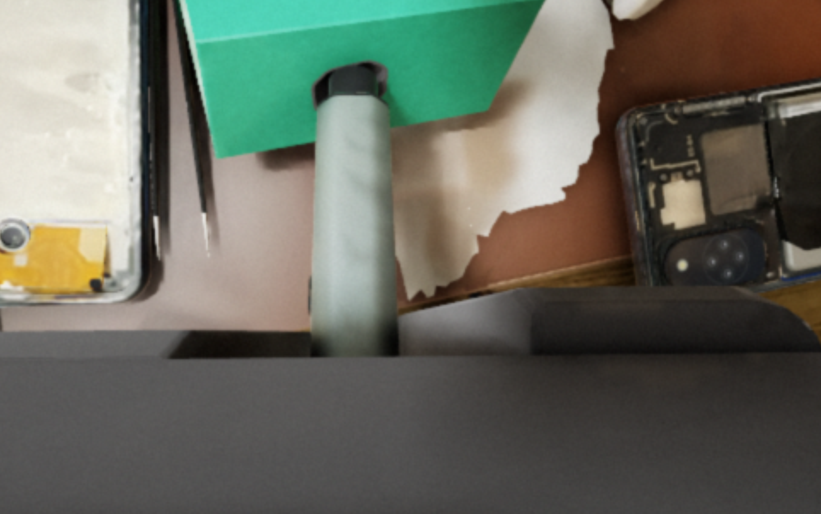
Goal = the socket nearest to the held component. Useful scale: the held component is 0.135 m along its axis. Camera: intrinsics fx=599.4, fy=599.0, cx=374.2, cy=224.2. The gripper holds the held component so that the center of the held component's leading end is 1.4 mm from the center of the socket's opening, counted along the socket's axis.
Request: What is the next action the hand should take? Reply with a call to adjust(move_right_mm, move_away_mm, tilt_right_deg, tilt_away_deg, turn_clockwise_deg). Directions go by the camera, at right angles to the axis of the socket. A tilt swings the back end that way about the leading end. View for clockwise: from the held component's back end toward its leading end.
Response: adjust(-1.5, 5.5, 14, 9, 0)
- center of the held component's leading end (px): (353, 79)
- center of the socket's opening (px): (350, 89)
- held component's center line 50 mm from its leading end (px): (354, 266)
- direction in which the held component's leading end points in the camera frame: [-0.02, -0.87, 0.49]
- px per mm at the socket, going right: 4.0
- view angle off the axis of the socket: 55 degrees
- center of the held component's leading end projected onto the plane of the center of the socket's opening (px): (351, 74)
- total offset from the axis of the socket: 6 mm
